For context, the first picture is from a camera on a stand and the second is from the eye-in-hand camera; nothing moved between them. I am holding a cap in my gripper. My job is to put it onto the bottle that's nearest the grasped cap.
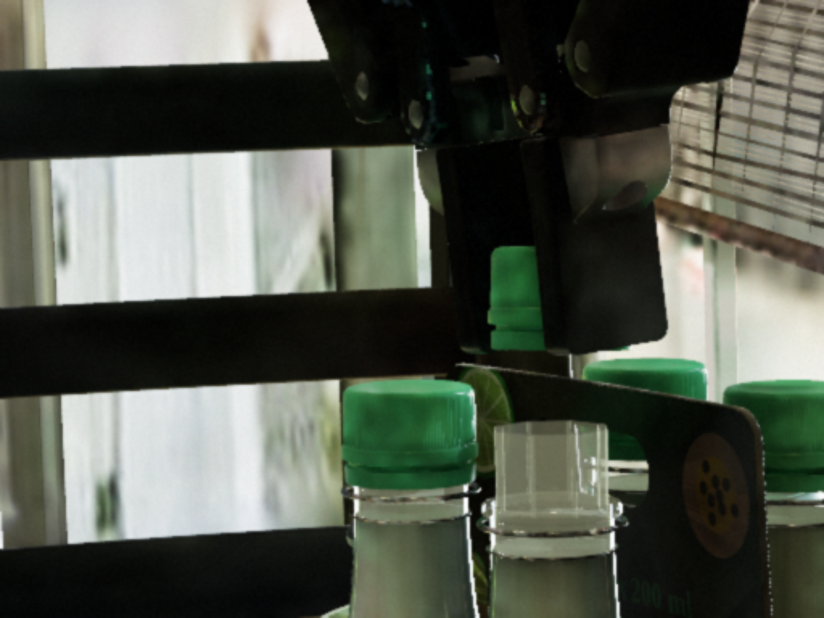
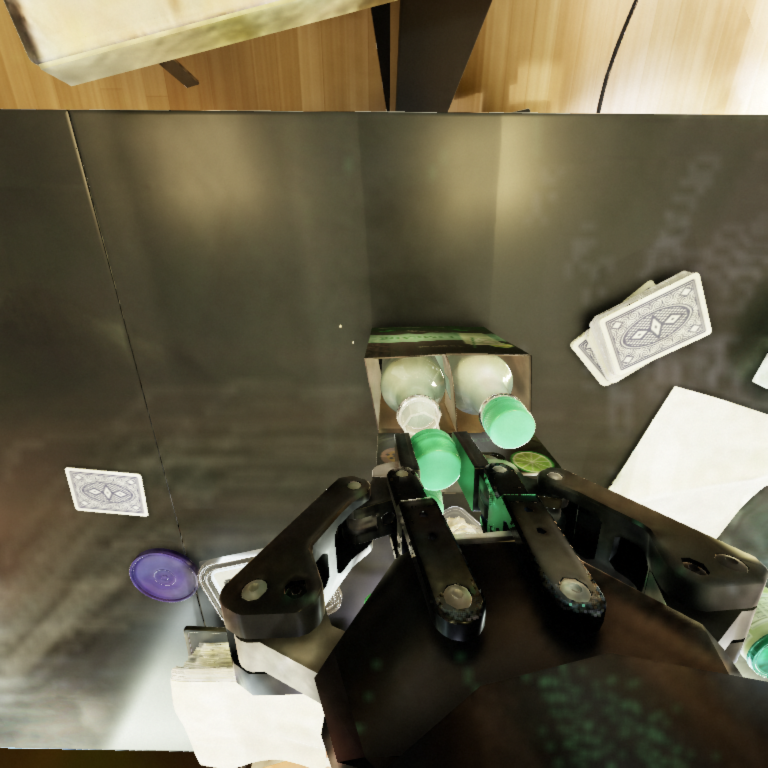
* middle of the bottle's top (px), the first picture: [550, 428]
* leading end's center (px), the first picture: [561, 349]
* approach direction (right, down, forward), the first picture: [0.02, 1.00, 0.09]
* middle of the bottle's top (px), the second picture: [421, 428]
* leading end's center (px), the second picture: [429, 448]
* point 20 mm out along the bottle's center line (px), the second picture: [425, 447]
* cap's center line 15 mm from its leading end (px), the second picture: [435, 466]
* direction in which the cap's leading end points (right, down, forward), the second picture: [-0.05, -0.41, 0.91]
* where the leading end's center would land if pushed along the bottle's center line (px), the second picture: [426, 436]
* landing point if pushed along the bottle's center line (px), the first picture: [562, 424]
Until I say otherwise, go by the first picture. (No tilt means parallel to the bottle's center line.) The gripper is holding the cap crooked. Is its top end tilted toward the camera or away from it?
away
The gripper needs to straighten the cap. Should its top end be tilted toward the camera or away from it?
toward
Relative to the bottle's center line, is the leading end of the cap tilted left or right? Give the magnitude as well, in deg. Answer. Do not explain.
left, 1°
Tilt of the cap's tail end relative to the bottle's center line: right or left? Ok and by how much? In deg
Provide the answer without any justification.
right, 1°
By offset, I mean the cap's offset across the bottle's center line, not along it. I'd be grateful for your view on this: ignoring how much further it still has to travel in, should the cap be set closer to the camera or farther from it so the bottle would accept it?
closer
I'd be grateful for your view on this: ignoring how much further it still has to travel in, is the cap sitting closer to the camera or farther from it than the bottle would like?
farther
